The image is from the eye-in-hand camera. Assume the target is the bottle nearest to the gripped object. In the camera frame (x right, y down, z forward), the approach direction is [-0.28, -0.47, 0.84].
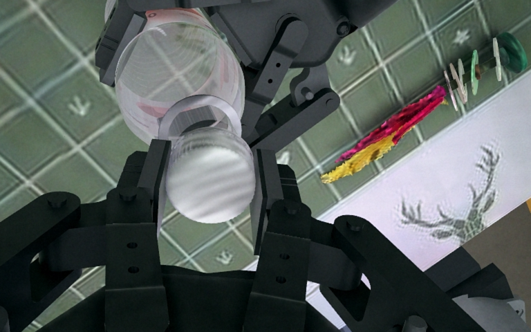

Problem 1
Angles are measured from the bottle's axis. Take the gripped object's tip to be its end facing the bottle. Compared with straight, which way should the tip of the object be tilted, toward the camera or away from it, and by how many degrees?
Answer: Toward the camera, 4°
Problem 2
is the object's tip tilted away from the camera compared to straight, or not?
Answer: yes
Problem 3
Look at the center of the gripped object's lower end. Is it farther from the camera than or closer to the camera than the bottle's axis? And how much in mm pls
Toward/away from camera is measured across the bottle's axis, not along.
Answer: Farther, 3 mm
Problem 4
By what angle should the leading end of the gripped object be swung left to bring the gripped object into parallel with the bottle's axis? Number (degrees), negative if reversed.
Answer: 12
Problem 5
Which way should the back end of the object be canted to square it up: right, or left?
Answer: It should be canted right.
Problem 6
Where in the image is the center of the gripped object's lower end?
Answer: (211, 165)
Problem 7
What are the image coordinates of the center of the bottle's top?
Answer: (200, 135)
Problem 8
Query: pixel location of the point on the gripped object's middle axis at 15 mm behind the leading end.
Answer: (210, 186)
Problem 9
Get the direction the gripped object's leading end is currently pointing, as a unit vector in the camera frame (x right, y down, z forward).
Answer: [-0.07, -0.48, 0.87]
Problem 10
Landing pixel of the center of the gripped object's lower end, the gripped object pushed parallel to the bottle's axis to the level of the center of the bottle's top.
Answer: (201, 141)
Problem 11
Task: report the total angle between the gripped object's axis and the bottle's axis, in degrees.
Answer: 12 degrees
